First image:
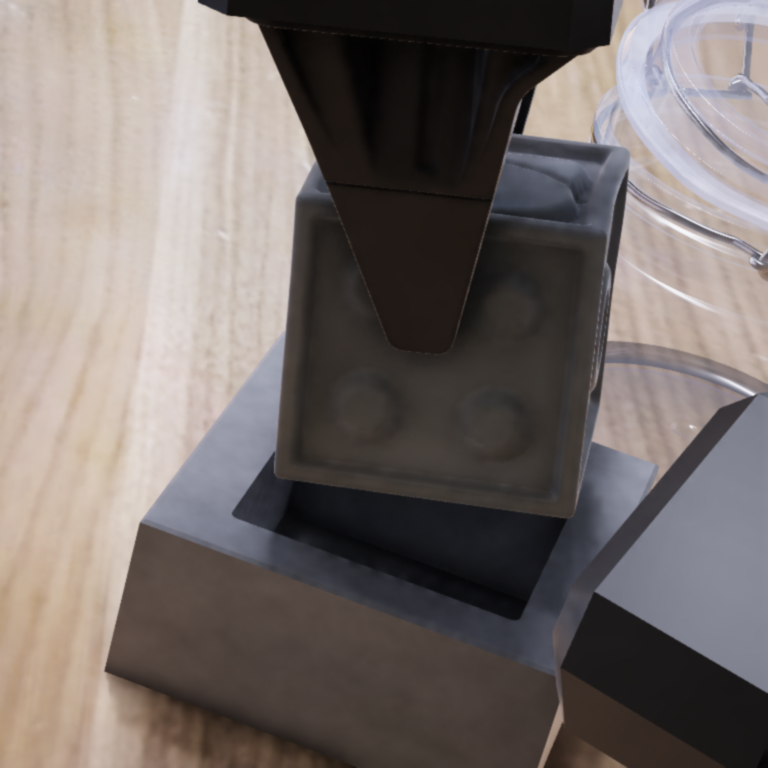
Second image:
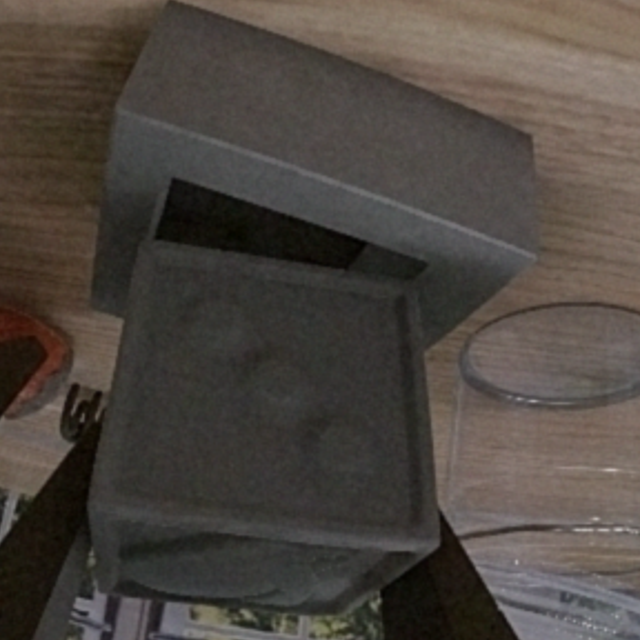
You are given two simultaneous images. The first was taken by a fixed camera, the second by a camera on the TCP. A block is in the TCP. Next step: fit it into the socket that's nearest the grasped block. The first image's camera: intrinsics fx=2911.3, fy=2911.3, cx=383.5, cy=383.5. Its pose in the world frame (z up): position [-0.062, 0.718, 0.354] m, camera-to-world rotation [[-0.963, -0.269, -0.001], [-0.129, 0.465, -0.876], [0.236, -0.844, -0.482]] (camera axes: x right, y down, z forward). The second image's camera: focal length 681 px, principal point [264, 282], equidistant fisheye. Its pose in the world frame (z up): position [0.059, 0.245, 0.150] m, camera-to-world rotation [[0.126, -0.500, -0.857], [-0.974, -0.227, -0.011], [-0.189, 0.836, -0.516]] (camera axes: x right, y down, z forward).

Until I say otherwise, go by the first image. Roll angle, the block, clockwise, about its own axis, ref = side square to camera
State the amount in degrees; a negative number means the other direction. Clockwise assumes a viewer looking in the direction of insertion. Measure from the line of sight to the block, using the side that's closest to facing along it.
5.5
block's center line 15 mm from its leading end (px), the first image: [449, 371]
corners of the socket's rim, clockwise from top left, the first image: [319, 387], [584, 483], [518, 622], [229, 515]
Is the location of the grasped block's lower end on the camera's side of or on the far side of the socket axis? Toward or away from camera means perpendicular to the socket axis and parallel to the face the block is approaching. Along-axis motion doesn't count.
far side
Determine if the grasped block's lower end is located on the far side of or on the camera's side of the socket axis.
far side
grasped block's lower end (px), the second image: [257, 338]
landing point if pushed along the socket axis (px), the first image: [426, 498]
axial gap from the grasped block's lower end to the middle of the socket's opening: 12 mm
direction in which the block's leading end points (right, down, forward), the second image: [0.04, -0.76, 0.65]
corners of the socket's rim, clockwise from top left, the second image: [163, 173], [430, 263], [332, 364], [131, 302]
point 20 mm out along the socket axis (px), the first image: [439, 410]
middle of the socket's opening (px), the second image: [262, 285]
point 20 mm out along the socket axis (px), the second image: [244, 364]
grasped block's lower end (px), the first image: [442, 445]
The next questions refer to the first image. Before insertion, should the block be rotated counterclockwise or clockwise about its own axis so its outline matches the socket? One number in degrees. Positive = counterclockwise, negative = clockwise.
-6.1
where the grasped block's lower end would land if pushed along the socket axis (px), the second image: [267, 292]
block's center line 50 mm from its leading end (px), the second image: [244, 557]
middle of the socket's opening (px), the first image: [413, 498]
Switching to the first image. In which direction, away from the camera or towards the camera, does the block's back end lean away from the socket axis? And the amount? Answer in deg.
away, 7.0°
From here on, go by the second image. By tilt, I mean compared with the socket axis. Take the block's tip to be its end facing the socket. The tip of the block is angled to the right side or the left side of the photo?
It is angled to the left side.
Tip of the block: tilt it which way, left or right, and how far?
7.4° to the right
